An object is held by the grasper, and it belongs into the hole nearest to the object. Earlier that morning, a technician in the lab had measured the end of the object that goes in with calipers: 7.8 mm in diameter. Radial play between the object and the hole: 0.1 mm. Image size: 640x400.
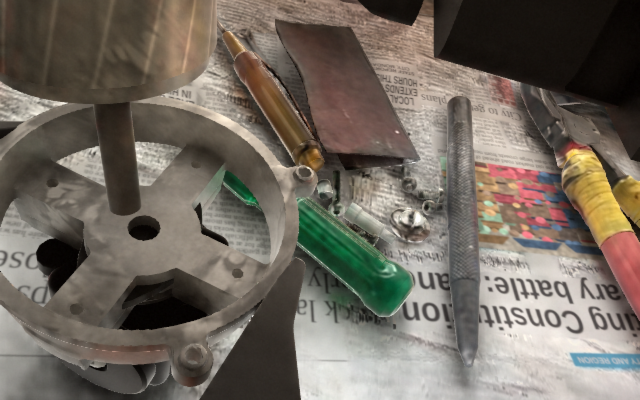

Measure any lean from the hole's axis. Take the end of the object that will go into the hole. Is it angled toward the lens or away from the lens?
Toward the lens

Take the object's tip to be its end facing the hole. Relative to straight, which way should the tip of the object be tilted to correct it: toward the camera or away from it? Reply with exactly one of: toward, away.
away

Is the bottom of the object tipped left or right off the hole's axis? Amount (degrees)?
6° right
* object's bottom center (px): (125, 205)
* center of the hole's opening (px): (144, 227)
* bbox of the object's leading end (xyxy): [109, 196, 141, 215]
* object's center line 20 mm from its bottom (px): (116, 138)
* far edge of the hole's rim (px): (144, 215)
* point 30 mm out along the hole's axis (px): (148, 149)
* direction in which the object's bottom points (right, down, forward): [-0.11, 0.78, 0.61]
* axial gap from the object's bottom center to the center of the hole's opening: 10.2 mm
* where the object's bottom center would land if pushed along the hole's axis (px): (125, 230)
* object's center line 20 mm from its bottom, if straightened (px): (126, 150)
